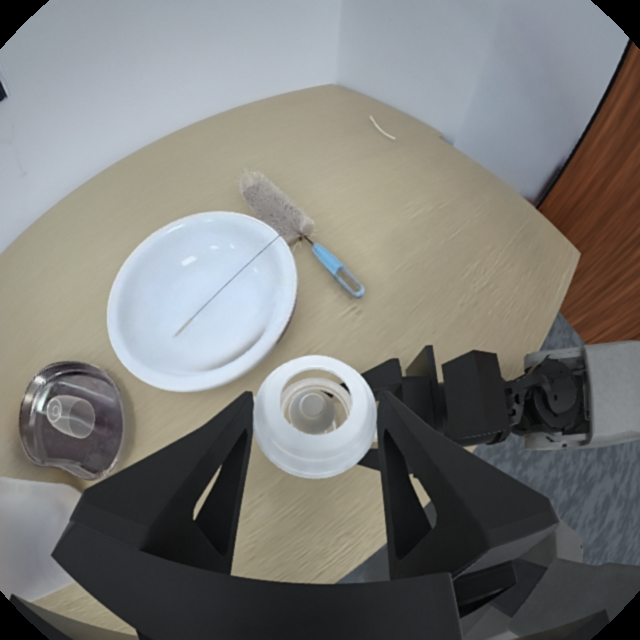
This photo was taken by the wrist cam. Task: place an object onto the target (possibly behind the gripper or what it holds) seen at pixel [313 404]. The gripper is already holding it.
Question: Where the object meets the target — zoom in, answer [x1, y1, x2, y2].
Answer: [240, 340, 420, 520]
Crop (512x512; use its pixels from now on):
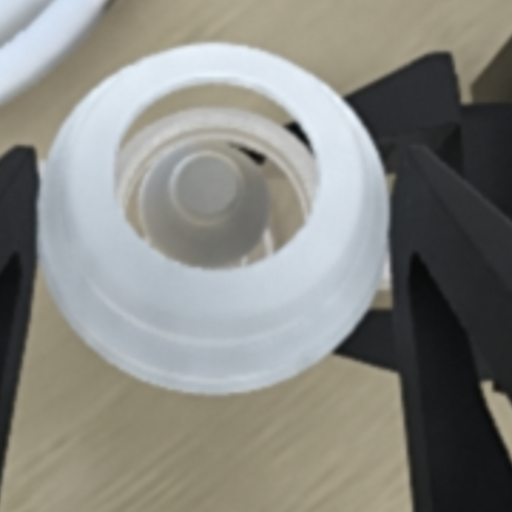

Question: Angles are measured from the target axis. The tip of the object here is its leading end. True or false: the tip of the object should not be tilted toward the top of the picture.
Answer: False

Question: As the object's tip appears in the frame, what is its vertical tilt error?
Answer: Tip tilted down

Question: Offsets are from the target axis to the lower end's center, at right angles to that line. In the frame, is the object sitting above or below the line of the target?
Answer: Below

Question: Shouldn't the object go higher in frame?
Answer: Yes

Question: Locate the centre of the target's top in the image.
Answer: (207, 183)

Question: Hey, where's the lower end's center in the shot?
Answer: (212, 220)

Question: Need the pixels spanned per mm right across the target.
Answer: 6.2

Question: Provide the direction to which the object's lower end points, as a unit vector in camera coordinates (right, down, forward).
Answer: [-0.04, 0.57, 0.82]

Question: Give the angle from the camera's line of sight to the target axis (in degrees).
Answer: 10

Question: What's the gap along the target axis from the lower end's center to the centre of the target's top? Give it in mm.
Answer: Can't tell exactly from nearly end-on: about 8 to 23 mm. A look from the side would settle it.

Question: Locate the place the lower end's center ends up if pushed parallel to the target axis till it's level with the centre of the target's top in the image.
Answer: (211, 228)

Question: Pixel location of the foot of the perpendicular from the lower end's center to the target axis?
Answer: (209, 172)
